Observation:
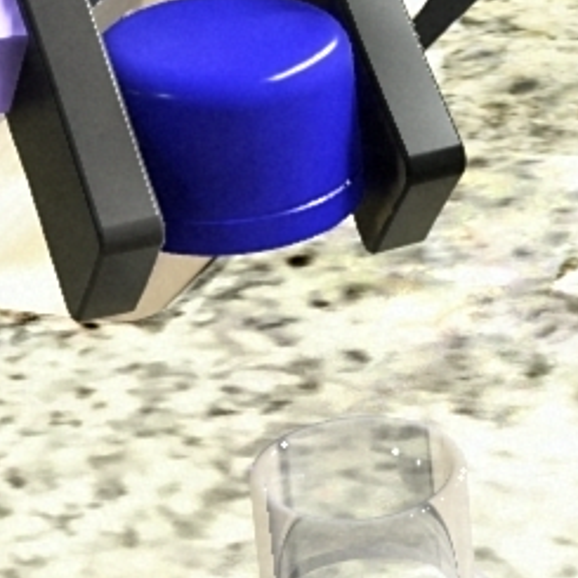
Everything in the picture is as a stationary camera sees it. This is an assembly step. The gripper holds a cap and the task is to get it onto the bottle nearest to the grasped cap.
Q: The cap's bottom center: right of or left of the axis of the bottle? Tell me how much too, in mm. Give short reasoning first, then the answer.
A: Bottom at (229, 198), bottle at (357, 469)
Gap along the axis ≈ 35.6 mm
Pushed straight on, it lands at (259, 473)
Its miss has a component of 97.8 px left
Scale that way ≈ 8.64 px/mm
Offset = 97.8 / 8.64 = 11.3 mm
=> Left, 11.3 mm

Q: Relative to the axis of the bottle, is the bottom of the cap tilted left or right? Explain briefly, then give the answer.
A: Bottom at (229, 198)
10 mm back along its center line: (222, 115)
If it were straight, that would be at (220, 115)
The difference has a component of 2.7 px right
At about 9.15 px/mm, that's 2.7 / 9.15 = 0.3 mm
Its tail end leans asin(0.3 / 10) = 2° that way, so its bottom points left
=> Left

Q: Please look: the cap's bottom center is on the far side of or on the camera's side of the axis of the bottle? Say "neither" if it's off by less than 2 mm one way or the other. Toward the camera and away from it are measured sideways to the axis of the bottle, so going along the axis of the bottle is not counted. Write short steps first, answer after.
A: Bottom at (229, 198), bottle at (357, 469)
Gap along the axis ≈ 35.6 mm
Pushed straight on, it lands at (259, 473)
Its miss has a component of 5.4 px away from the camera
Scale that way ≈ 4.39 px/mm
Offset = 5.4 / 4.39 = 1.2 mm
=> neither
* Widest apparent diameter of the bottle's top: 218 px
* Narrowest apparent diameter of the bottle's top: 111 px
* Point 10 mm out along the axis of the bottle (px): (350, 394)
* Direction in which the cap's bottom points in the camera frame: [0.09, 0.89, 0.45]
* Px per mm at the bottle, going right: 8.7
